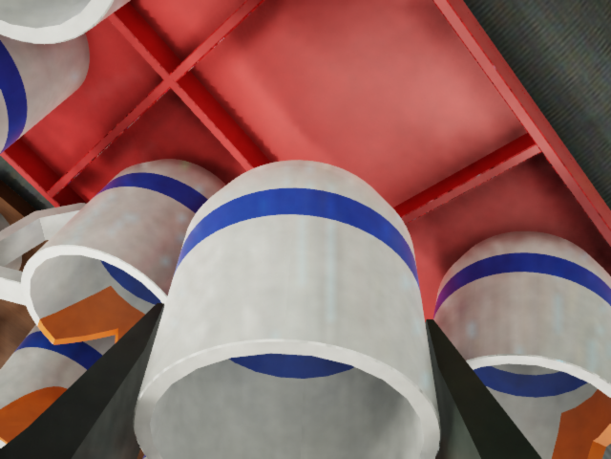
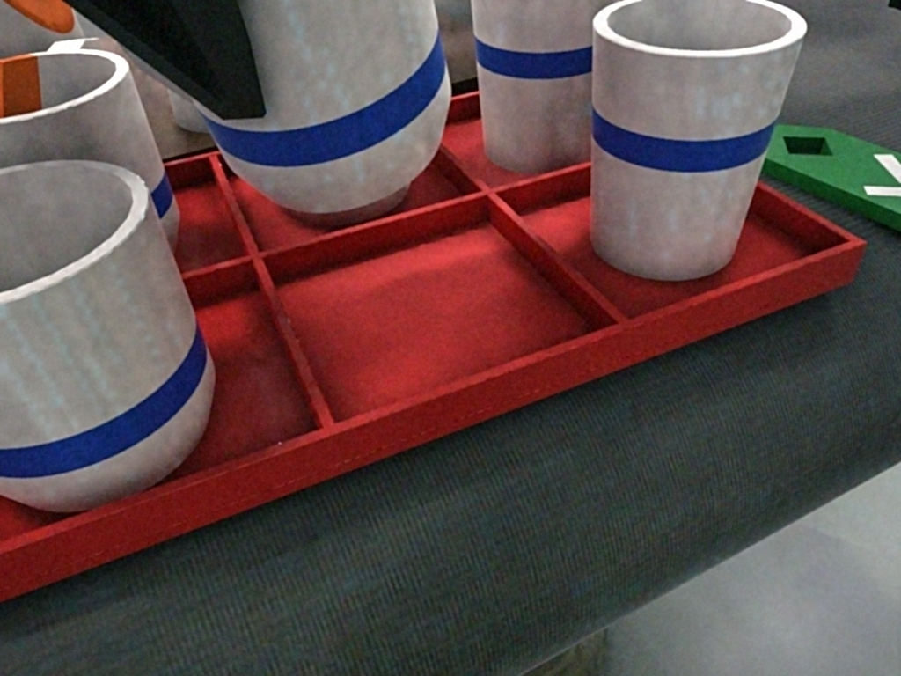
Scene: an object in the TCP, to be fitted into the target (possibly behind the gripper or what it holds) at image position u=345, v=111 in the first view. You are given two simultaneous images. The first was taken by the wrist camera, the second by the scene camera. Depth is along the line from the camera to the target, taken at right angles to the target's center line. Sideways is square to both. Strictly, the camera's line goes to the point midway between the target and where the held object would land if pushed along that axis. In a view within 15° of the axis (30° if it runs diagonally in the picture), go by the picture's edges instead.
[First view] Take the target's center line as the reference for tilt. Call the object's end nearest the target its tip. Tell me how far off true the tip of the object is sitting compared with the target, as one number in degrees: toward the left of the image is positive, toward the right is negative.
14.2°
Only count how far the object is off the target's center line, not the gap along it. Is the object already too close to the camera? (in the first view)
No
